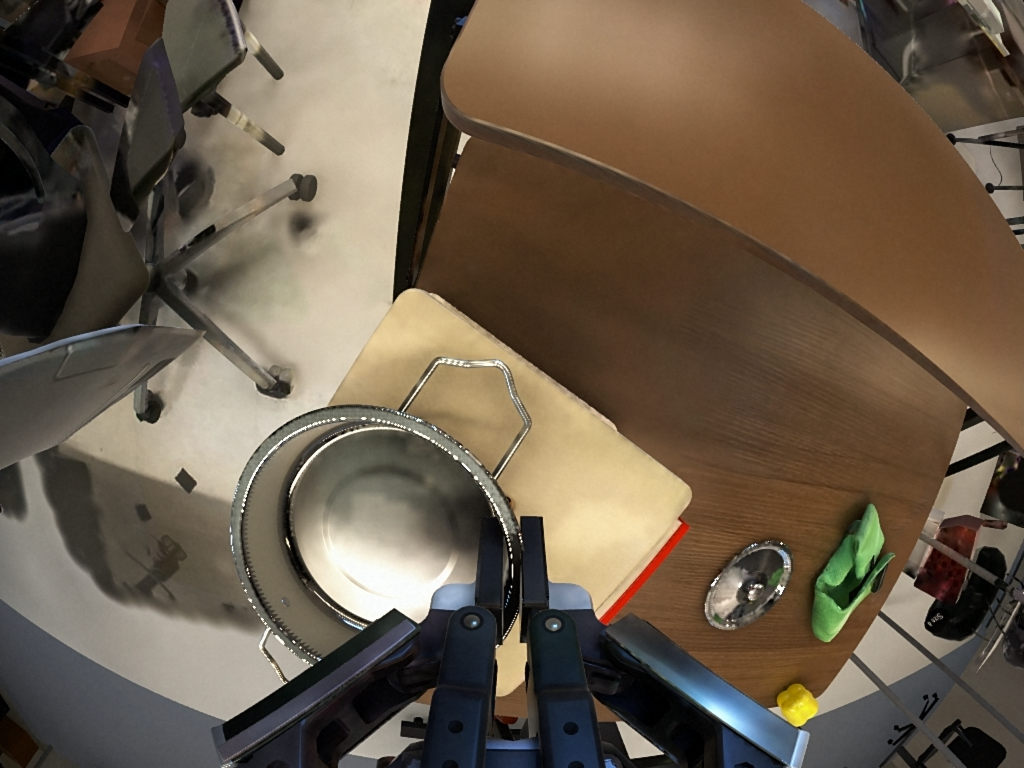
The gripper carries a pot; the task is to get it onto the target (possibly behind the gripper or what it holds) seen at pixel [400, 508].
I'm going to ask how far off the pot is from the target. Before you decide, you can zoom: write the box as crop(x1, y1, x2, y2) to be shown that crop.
crop(130, 168, 730, 768)
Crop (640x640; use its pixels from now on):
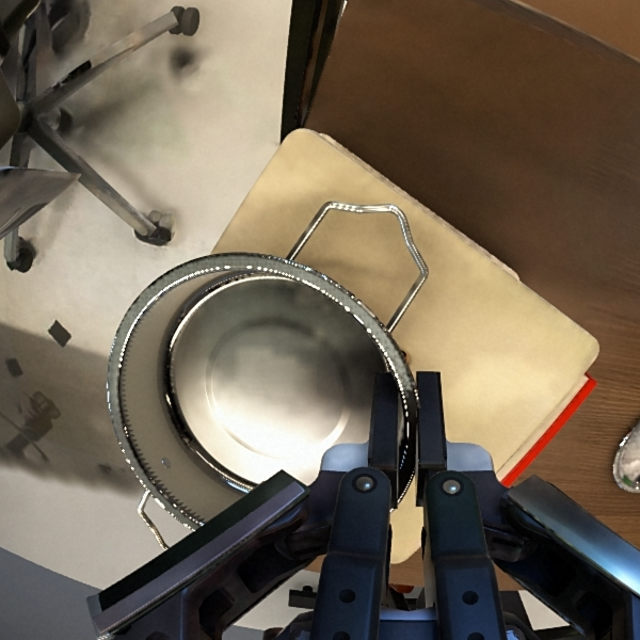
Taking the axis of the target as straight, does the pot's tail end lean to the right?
no
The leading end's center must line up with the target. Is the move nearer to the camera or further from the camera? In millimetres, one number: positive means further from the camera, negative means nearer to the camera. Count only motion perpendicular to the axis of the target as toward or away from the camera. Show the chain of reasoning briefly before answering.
Leading end at (276, 391), target at (288, 363)
Gap along the axis ≈ 13.4 mm
Pushed straight on, it lands at (281, 373)
Its miss has a component of 12.3 px further from the camera
Scale that way ≈ 2.32 px/mm
Offset = 12.3 / 2.32 = 5.3 mm
Final answer: -5.3
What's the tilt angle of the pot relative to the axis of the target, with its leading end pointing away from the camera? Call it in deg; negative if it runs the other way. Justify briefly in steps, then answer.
Leading end at (276, 391)
30 mm back along its center line: (249, 423)
If it were straight, that would be at (261, 440)
The difference has a component of 11.9 px nearer to the camera
At about 2.65 px/mm, that's 11.9 / 2.65 = 4.5 mm
Its tail end leans asin(4.5 / 30) = 9° that way, so its leading end points further from the camera
Final answer: 9
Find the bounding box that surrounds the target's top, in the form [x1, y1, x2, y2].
[115, 118, 509, 527]
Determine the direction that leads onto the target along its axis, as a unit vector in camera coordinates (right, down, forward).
[-0.10, -0.18, 0.98]
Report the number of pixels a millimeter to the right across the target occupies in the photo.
2.7
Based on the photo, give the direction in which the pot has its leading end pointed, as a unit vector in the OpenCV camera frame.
[-0.01, 0.01, 1.00]
